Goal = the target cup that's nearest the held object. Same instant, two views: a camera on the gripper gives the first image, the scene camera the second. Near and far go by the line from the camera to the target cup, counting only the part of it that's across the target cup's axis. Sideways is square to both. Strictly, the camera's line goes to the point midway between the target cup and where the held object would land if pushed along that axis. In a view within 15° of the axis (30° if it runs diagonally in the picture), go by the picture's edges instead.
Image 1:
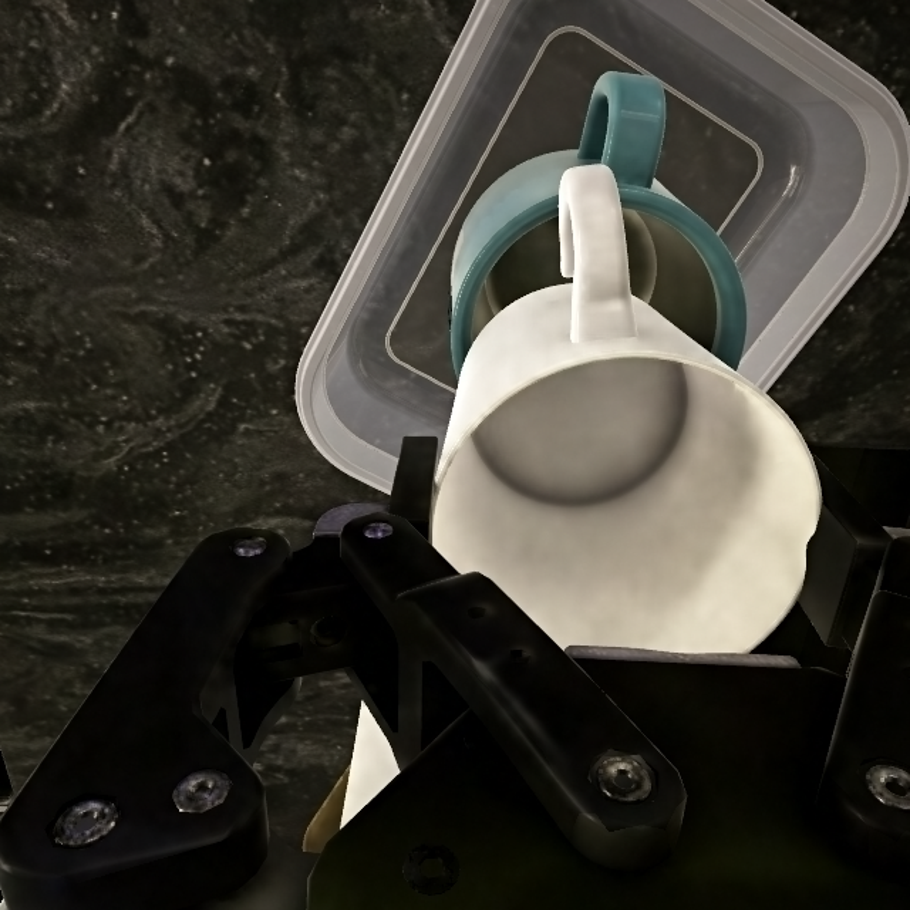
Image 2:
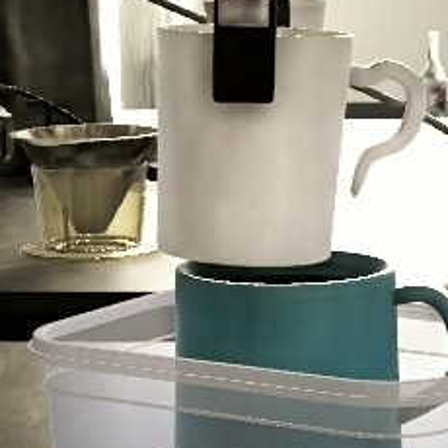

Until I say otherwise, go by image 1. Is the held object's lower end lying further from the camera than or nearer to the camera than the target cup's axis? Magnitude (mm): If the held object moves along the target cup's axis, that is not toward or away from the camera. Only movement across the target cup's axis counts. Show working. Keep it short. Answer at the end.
Image 1: leading end at (573, 399), target cup at (597, 340)
Image 2: leading end at (243, 251), target cup at (284, 265)
Let g be the gap along the axis, d the offset away from image 1's camera, and s the offset to the right in image 1
s ≈ -11.6 mm
In image 1 it looks 12.2 mm out along the axis: 0.34 g + 0.94 d + 0.07 s = 12.2
In image 2 it looks 5.4 mm out along the axis: 0.99 g - 0.06 d - 0.16 s = 5.4
Solving: g = 4.3 mm, d = 12.3 mm
So: 12.3 mm further

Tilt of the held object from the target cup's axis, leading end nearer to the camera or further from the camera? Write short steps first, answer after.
If it were straight, the held object would be seen about 23° from end-on
It's seen about 20° from end-on
Its tail end leans 23 - 20 = 3° nearer to the camera, so its leading end points further from the camera
So: Further

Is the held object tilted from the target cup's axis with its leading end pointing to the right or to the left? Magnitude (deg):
1° left
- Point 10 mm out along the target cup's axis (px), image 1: (602, 352)
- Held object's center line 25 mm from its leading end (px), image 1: (583, 430)
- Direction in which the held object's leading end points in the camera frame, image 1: [0.03, -0.38, 0.92]
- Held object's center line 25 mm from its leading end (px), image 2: (246, 185)
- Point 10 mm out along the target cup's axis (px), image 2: (284, 239)
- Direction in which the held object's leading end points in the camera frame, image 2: [-0.04, 0.98, 0.17]
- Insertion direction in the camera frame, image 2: [0.03, 0.99, 0.16]
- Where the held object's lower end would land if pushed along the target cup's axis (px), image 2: (243, 263)
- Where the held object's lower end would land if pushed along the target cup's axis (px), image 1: (571, 393)
